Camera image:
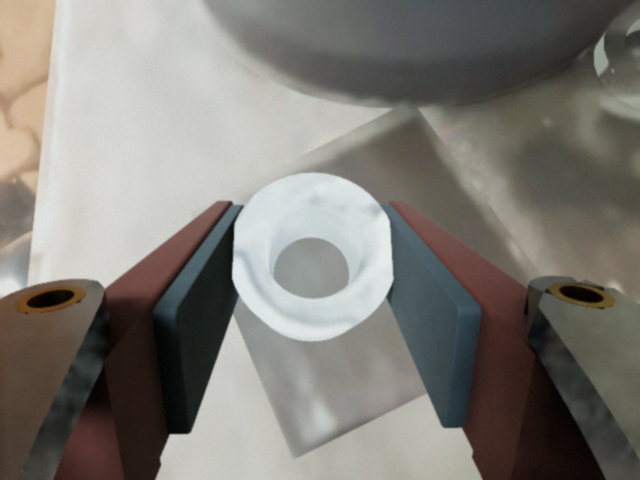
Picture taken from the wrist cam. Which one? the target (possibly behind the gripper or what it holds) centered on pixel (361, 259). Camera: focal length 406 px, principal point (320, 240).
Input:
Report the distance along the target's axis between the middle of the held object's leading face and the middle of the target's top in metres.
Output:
Can't tell exactly when looking along the axis: roughly 0.0000 to 0.0100 m. A look from the side would help.
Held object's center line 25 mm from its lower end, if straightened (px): (293, 250)
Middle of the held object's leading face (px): (311, 273)
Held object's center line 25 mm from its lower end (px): (313, 252)

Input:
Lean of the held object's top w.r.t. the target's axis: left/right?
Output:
Right

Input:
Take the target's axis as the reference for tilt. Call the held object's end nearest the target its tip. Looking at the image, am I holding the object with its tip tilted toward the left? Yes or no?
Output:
Yes

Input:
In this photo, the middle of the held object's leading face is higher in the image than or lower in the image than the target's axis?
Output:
Lower

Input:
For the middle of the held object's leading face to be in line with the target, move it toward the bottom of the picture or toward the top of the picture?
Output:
Up
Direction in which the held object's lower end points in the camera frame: [-0.04, 0.28, 0.96]
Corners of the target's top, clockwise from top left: (190, 211), (418, 96), (575, 320), (289, 465)
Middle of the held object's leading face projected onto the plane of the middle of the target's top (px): (315, 278)
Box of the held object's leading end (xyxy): [245, 212, 376, 340]
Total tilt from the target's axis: 11 degrees
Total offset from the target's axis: 0.0151 m
